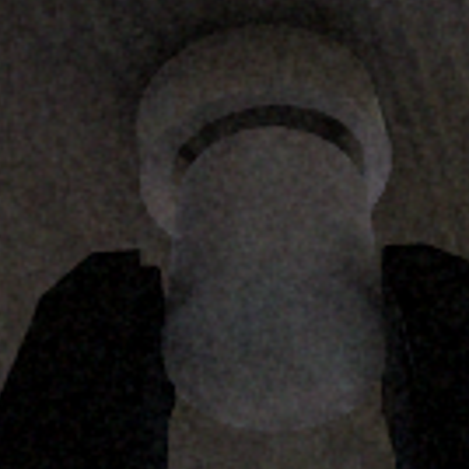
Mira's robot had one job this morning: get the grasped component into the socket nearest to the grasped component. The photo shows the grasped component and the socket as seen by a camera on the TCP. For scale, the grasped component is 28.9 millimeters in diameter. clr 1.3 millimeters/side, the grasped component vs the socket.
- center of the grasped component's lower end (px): [272, 206]
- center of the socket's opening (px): [267, 179]
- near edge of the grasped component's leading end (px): [261, 126]
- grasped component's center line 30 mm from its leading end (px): [275, 353]
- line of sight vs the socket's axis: 48.2°
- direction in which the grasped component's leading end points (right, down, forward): [0.01, -0.45, 0.89]
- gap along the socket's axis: 9.7 mm
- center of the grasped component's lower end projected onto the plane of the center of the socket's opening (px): [264, 159]
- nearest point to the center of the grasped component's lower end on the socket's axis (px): [275, 225]
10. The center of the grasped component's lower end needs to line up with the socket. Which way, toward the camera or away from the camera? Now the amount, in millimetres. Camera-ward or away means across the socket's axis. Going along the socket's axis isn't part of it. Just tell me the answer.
away, 4.6 mm
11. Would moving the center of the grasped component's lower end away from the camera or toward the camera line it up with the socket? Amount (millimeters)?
away, 4.6 mm
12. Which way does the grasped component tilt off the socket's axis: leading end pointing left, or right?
right
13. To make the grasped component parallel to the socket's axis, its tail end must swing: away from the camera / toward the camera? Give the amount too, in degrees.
away, 12.6°
